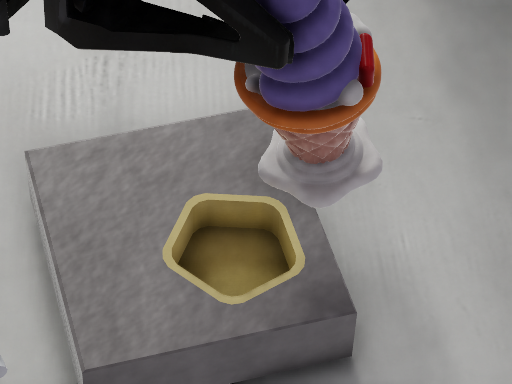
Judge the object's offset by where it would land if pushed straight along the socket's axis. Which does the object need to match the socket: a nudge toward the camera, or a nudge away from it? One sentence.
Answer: It needs a nudge toward the camera.
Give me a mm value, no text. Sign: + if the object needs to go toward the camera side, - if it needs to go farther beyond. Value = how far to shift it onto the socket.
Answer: 17.2
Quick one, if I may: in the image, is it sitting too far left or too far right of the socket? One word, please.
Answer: right
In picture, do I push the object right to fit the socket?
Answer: No
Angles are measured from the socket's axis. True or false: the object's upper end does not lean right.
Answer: true
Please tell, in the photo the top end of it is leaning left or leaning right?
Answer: left
